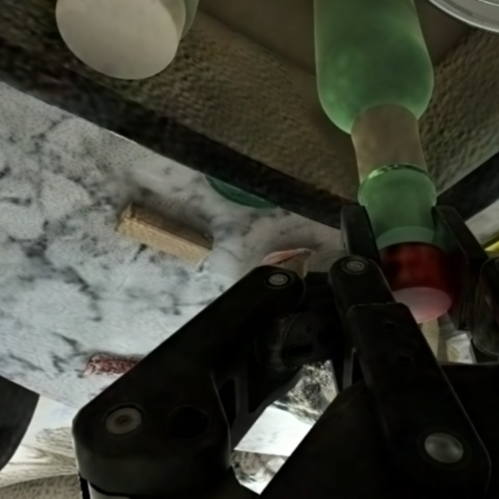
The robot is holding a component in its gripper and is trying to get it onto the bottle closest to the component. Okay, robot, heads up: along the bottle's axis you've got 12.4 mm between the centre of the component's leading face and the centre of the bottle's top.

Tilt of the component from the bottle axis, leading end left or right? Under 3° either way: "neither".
neither

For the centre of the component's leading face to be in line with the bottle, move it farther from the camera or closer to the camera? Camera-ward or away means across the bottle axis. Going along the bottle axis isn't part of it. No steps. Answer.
farther

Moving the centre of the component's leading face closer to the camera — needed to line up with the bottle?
no

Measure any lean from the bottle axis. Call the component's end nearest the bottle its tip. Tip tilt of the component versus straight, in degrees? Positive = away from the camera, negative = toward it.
-3°

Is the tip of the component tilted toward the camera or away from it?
toward

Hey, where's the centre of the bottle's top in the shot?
(406, 247)

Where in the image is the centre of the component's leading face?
(404, 264)

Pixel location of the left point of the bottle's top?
(371, 252)

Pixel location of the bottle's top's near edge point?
(402, 225)

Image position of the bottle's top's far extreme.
(409, 267)

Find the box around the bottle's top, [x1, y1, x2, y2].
[371, 225, 441, 267]

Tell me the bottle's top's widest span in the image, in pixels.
70

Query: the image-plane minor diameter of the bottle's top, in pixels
41

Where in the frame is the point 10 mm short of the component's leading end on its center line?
(410, 295)

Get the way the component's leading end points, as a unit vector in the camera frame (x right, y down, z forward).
[-0.01, -0.76, 0.65]

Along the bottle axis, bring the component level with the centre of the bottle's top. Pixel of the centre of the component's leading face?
(398, 230)

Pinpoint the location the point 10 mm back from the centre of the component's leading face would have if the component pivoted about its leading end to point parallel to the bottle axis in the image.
(409, 294)

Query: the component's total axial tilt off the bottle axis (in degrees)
3
